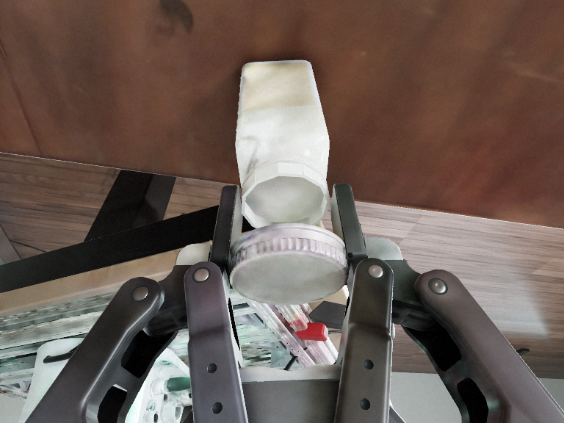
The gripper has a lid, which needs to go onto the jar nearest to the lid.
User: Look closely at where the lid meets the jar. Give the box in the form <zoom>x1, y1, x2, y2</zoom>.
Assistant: <zoom>190, 130, 370, 310</zoom>
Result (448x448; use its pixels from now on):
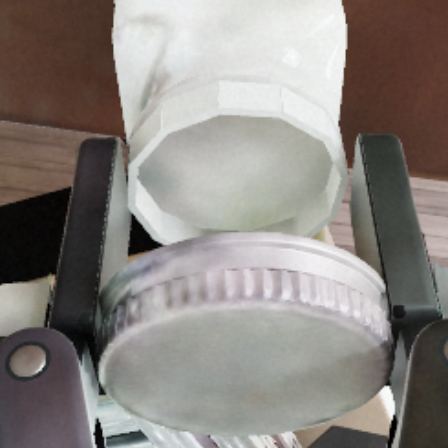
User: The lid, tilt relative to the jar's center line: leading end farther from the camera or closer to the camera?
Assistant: closer
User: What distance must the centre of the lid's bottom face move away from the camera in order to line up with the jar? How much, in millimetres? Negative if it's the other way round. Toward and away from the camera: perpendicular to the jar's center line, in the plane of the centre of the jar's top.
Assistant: -0.2
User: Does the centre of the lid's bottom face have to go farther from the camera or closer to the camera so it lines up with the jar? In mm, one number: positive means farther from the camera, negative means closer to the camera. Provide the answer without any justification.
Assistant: -0.2
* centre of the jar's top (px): (237, 192)
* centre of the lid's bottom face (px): (242, 317)
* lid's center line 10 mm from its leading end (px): (245, 378)
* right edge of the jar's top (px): (348, 185)
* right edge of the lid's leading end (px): (390, 310)
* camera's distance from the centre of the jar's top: 13.9 cm
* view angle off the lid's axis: 59°
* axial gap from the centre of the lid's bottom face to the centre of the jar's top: 25.9 mm
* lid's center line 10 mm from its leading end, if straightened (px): (246, 375)
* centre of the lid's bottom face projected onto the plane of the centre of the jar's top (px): (235, 193)
